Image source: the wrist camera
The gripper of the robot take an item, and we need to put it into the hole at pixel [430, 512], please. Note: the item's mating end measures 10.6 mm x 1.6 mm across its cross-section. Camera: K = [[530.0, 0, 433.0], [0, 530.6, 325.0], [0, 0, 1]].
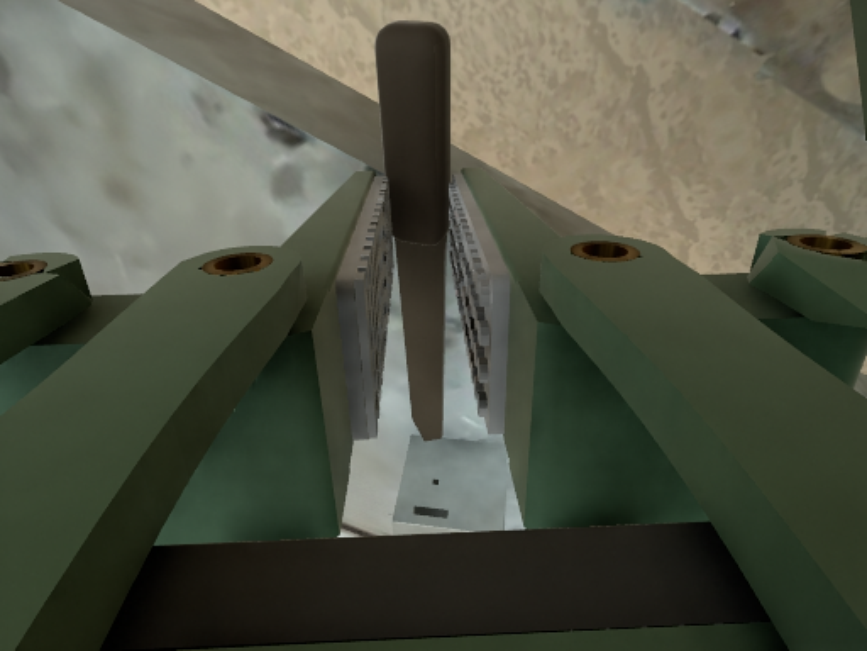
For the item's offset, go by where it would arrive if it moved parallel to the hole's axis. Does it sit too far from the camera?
Yes.
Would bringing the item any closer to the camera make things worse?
No
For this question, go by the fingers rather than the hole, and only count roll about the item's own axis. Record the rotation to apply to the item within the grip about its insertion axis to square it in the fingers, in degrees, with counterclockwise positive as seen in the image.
+21°
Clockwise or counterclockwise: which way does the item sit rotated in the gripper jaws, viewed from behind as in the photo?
Clockwise
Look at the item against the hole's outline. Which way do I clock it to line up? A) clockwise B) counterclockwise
B
